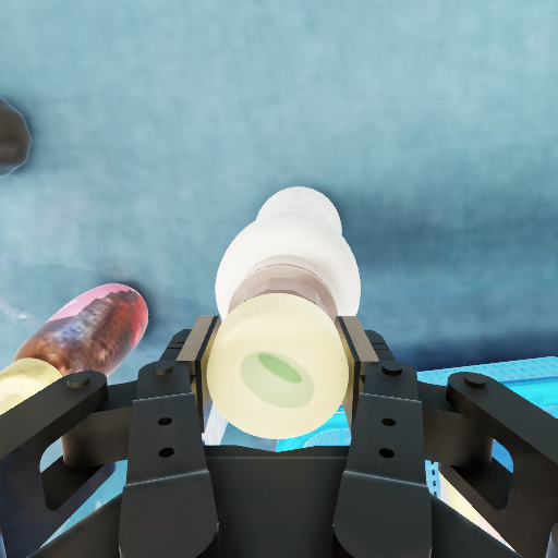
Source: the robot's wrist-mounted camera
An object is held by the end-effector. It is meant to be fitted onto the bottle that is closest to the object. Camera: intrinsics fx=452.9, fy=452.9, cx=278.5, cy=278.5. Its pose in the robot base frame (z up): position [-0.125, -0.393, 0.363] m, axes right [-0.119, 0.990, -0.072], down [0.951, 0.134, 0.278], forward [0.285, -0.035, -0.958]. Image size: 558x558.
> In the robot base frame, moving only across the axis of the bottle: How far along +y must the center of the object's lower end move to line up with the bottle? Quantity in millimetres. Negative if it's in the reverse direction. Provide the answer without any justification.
-0.2

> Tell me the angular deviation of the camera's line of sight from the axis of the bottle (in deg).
24

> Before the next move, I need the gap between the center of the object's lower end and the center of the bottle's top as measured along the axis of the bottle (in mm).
12.6

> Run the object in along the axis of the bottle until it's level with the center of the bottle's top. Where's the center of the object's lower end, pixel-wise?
(280, 335)

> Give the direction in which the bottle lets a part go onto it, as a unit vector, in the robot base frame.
[0.00, 0.00, -1.00]

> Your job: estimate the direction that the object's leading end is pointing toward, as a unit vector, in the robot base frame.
[0.00, -0.07, -1.00]

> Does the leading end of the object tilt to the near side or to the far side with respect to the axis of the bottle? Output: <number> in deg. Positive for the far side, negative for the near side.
0

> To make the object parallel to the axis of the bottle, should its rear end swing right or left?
Left

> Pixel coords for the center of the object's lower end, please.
(277, 351)
